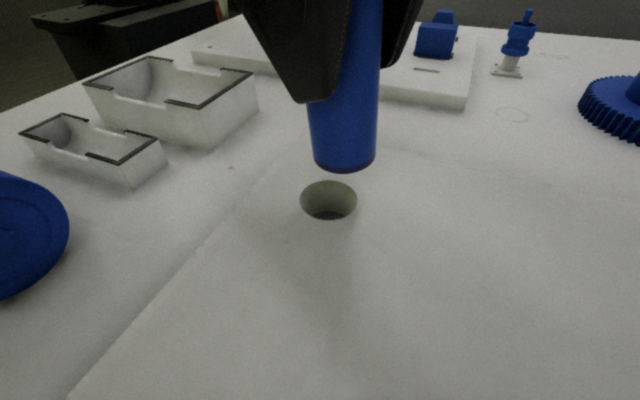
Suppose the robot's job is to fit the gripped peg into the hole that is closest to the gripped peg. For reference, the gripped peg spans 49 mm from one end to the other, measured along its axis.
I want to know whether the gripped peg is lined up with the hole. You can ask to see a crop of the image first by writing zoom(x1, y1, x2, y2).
zoom(260, 20, 500, 260)
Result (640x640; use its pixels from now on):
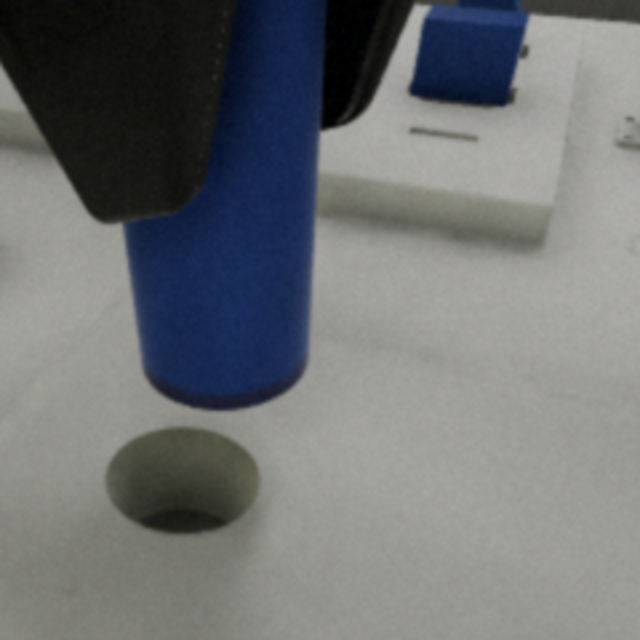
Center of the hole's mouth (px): [182, 476]
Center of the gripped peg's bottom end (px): [224, 358]
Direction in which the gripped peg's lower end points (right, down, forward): [0.09, 0.68, 0.72]
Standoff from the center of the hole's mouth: 15.2 mm
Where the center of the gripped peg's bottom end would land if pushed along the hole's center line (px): [219, 474]

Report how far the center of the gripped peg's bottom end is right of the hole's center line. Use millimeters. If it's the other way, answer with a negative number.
+4.0

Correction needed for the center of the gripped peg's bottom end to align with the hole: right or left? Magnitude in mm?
4.0 mm left

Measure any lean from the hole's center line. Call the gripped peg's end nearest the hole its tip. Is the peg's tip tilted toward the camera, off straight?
No.

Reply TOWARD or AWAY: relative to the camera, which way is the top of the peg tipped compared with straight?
TOWARD

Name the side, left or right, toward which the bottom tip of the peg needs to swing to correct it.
left
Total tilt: 5°
